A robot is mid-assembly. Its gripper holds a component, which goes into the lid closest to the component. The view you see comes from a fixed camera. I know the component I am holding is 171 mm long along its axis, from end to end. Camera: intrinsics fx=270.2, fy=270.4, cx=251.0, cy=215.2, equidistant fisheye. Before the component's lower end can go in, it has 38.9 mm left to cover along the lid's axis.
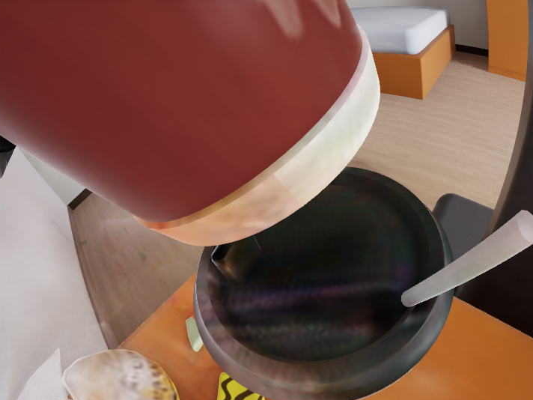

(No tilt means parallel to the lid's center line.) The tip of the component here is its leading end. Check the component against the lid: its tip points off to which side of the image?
Right
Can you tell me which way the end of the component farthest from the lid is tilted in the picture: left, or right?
Left
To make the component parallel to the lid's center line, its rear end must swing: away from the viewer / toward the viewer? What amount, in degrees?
Away, 4.8 deg
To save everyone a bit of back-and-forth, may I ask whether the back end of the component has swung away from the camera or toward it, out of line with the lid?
Toward
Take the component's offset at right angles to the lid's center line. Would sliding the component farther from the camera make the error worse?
Yes
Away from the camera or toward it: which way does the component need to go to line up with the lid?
toward
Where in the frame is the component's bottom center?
(251, 126)
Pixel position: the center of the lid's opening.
(312, 247)
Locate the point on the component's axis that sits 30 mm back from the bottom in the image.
(164, 34)
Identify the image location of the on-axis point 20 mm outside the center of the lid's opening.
(297, 201)
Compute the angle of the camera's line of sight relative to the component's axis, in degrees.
62.8 deg
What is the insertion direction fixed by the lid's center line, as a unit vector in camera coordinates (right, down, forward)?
[0.34, 0.66, 0.66]
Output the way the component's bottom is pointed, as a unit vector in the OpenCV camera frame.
[0.58, 0.49, 0.65]
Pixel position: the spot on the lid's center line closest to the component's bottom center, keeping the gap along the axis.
(276, 138)
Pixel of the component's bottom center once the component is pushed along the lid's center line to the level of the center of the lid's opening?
(291, 228)
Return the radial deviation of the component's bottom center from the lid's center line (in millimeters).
11.3 mm
